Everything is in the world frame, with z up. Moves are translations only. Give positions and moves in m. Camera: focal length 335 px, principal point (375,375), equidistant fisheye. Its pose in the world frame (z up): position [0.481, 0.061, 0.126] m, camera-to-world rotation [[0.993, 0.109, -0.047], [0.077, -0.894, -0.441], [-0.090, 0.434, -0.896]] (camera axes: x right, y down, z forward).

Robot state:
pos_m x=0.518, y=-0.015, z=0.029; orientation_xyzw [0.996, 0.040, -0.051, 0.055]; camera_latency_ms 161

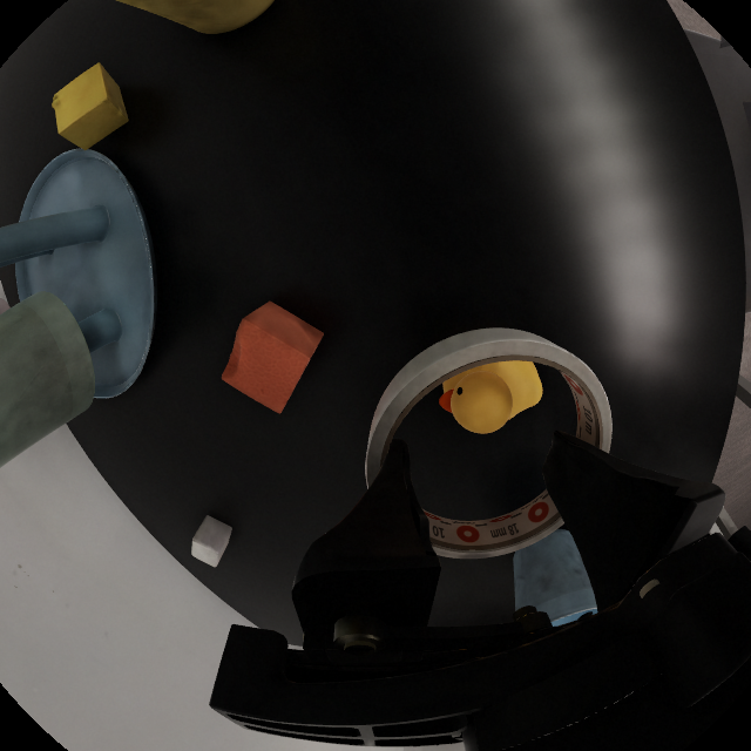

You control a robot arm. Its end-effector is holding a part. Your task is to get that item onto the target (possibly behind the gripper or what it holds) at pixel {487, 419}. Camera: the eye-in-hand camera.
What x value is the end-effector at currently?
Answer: 0.518 m

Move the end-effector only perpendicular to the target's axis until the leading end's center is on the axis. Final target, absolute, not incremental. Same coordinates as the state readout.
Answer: x=0.521, y=-0.014, z=0.029
